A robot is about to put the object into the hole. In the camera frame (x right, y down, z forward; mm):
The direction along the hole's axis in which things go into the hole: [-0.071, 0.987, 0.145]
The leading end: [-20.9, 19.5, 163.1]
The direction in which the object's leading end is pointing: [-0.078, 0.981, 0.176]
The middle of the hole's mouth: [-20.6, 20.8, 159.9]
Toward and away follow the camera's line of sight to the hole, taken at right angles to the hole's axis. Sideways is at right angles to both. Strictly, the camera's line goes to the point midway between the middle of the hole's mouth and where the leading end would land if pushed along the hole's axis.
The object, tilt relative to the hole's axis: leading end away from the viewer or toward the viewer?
away
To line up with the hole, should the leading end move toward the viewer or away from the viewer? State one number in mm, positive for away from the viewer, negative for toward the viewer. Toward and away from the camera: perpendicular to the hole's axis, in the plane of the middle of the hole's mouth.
-3.4
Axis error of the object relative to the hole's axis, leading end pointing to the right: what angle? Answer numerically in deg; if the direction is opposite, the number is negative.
-0.2
